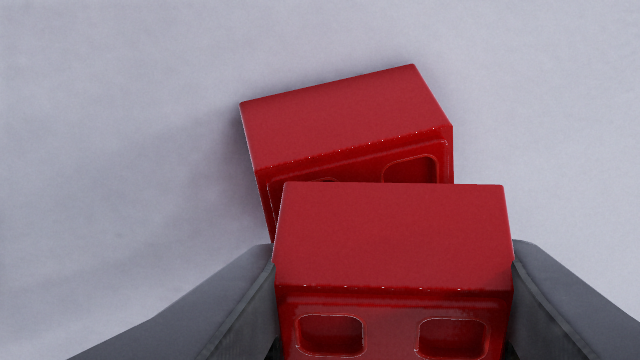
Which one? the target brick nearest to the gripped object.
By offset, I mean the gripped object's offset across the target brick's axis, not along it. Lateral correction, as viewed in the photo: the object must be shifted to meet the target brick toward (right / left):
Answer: Left
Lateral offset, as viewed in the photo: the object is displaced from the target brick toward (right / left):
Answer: Right
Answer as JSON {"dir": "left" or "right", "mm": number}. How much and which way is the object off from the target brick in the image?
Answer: {"dir": "right", "mm": 2.0}
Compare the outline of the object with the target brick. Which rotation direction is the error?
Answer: Clockwise
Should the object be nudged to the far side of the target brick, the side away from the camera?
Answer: No
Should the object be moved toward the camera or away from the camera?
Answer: toward the camera
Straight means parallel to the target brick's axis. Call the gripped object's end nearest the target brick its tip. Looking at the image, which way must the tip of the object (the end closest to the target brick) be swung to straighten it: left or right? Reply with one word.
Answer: left
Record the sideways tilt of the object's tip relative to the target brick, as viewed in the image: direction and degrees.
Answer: Right, 16.8°
